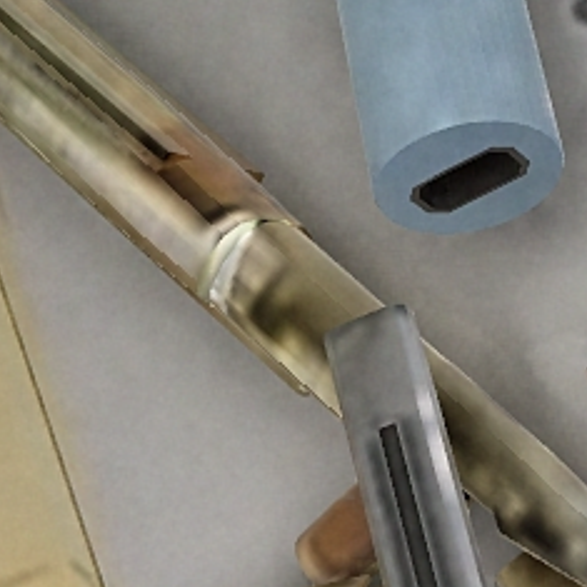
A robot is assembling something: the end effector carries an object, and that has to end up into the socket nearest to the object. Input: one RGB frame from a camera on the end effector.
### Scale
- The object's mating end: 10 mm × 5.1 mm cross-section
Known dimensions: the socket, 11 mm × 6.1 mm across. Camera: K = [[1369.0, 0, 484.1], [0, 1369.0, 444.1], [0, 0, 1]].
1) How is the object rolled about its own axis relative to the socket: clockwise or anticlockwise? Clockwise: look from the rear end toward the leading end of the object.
Clockwise
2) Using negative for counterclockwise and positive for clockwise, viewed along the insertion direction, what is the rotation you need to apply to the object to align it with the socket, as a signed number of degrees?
-11°
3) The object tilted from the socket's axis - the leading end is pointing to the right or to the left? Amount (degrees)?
4° left
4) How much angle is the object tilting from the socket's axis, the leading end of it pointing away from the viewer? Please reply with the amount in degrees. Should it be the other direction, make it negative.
-1
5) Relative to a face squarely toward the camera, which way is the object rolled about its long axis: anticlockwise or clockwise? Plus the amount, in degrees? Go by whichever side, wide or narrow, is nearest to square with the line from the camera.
17° anticlockwise
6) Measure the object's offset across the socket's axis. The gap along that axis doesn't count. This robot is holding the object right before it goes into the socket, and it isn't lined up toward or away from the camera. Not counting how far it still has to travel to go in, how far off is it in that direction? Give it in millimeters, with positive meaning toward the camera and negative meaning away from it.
-11.8 mm
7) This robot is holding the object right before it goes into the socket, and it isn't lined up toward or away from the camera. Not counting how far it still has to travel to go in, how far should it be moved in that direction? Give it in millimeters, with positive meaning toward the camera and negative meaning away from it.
+11.8 mm
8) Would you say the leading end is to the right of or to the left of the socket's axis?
Left
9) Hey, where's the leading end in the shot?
[368, 325]
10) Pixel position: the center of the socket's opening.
[469, 180]
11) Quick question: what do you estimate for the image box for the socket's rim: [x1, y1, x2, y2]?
[419, 151, 520, 208]
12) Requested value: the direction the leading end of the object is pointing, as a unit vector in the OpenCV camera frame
[-0.25, -0.90, 0.36]
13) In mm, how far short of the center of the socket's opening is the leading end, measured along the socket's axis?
8.1 mm
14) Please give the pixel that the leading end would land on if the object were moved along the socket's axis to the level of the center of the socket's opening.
[357, 262]
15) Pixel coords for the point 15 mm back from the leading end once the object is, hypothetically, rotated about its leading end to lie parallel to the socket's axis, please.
[390, 449]
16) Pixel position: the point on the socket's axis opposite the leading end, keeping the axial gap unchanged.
[483, 246]
